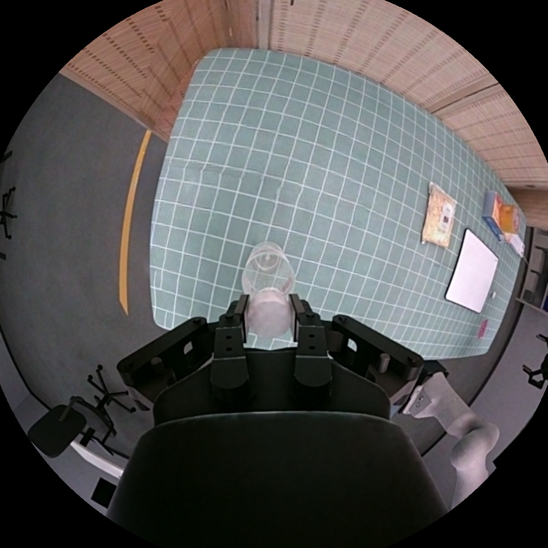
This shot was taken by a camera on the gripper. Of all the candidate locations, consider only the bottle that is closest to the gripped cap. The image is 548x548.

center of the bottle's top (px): [269, 300]
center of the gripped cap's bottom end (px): [269, 308]
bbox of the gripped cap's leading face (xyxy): [249, 289, 289, 325]
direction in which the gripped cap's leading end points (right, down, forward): [-0.03, -0.26, 0.96]
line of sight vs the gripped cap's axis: 24.8 degrees
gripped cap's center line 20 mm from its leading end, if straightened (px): [270, 320]
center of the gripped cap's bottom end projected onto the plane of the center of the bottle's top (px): [268, 295]
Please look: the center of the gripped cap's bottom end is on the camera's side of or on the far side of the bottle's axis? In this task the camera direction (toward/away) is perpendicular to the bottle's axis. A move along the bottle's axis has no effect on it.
camera's side
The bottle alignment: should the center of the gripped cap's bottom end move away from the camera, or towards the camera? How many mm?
away, 5.0 mm
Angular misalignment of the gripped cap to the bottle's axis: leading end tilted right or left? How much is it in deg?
right, 0.8 degrees
